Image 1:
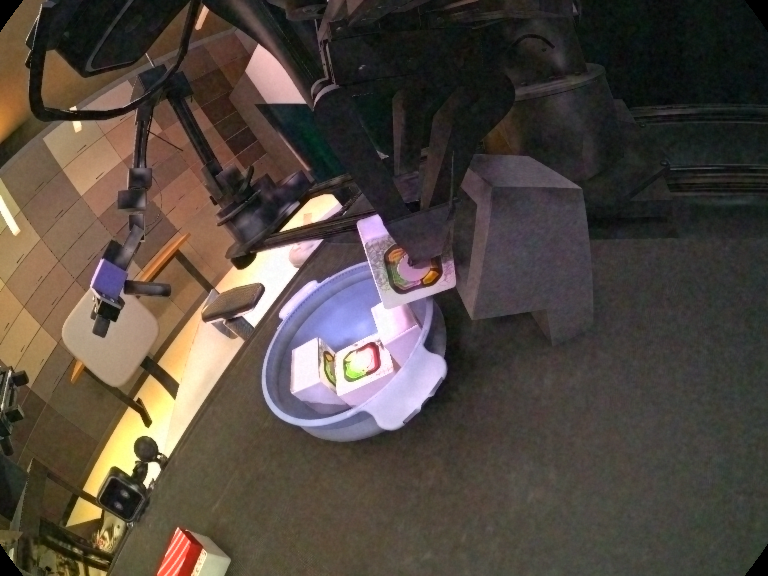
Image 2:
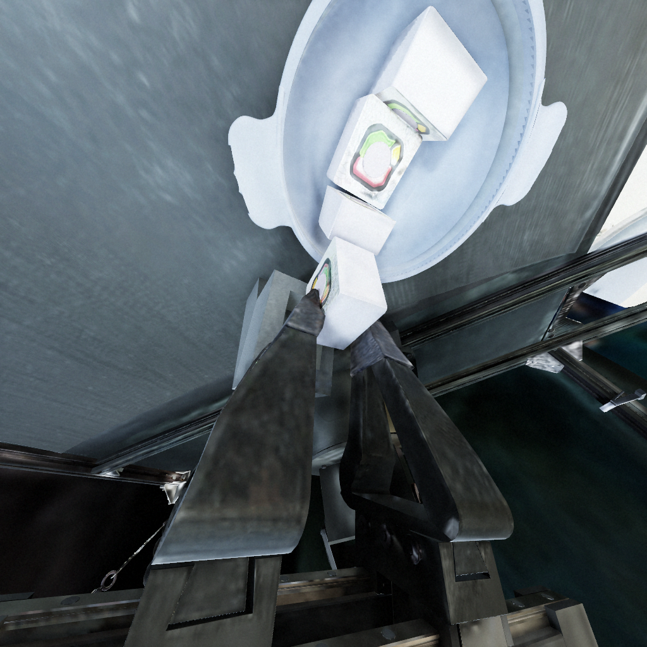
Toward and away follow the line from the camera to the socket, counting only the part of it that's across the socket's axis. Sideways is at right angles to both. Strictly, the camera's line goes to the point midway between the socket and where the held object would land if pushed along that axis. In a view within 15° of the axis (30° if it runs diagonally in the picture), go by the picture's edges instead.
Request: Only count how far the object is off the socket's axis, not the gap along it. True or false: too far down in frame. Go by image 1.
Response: True
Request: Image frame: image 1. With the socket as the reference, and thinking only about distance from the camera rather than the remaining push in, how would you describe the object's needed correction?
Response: Closer to the camera
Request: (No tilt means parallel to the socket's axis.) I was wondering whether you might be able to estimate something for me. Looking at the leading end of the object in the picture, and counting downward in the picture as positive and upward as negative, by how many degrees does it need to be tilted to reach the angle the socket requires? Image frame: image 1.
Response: +13°
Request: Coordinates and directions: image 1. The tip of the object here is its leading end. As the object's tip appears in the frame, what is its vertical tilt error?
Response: Tip tilted up
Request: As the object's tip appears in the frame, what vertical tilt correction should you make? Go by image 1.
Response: Tip tilted down
